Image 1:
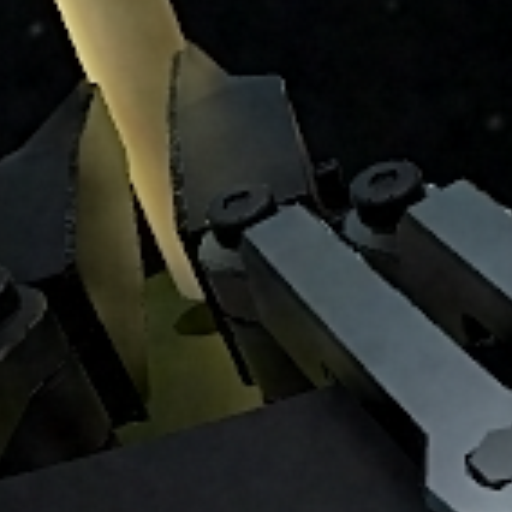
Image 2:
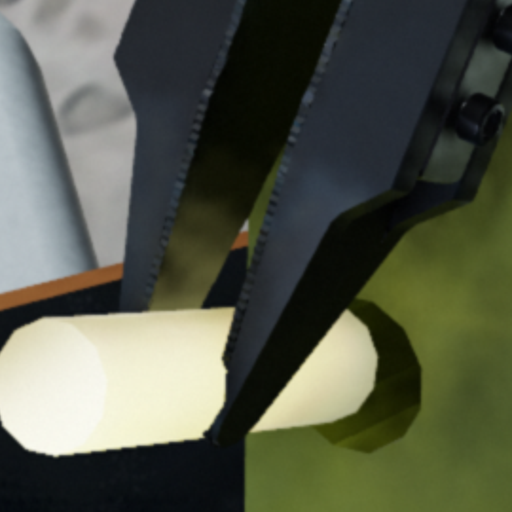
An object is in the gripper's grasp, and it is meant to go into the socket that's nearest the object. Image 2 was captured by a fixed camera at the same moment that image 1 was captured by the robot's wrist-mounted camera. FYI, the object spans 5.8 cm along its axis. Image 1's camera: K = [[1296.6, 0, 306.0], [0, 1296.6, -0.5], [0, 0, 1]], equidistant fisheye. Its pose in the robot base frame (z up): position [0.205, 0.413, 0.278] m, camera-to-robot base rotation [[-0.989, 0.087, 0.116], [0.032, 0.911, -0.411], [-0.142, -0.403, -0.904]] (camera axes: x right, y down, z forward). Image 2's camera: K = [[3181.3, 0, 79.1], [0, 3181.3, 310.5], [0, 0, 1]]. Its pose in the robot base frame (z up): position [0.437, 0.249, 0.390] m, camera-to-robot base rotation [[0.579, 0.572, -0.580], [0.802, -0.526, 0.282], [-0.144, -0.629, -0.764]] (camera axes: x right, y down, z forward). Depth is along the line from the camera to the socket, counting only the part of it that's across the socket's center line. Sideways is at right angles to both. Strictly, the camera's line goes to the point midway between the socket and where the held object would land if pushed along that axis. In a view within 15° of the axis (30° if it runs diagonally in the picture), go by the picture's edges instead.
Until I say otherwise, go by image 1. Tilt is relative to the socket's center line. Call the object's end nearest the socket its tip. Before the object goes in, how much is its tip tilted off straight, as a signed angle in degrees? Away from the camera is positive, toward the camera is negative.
+13°
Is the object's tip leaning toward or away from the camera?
It's leaning away from the camera.
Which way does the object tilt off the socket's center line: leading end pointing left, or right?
Right
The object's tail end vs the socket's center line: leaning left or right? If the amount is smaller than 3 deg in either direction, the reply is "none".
none
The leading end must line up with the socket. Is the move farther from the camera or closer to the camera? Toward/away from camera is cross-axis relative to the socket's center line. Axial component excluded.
Farther
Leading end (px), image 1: (222, 271)
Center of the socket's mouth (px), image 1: (235, 306)
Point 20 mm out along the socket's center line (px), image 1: (188, 182)
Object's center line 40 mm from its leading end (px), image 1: (121, 22)
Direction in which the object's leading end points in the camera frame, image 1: [0.31, 0.89, 0.33]
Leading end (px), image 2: (324, 362)
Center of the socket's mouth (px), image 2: (352, 374)
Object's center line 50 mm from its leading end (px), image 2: (92, 383)
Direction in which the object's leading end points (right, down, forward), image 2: [0.54, -0.03, 0.84]
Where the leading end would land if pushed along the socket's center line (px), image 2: (355, 348)
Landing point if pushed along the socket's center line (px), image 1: (238, 312)
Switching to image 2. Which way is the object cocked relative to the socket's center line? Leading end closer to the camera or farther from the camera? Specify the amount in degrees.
Farther, 9 deg
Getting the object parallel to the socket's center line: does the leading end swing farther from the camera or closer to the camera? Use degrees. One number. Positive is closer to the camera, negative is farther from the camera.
9
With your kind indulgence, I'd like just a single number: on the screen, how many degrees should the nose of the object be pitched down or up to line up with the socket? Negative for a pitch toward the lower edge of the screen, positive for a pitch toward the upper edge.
+9°
